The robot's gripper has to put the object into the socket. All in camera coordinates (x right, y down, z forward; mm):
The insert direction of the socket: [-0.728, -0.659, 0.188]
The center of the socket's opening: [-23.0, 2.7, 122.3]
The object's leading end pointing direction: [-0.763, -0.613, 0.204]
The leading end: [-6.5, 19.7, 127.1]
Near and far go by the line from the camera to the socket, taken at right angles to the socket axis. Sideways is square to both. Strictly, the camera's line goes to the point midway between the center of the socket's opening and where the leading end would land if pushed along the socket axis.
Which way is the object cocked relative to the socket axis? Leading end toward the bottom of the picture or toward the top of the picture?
down
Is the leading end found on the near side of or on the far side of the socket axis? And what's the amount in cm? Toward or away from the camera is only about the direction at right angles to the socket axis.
far side, 0.9 cm
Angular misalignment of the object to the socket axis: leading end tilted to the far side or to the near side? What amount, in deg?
far side, 1°
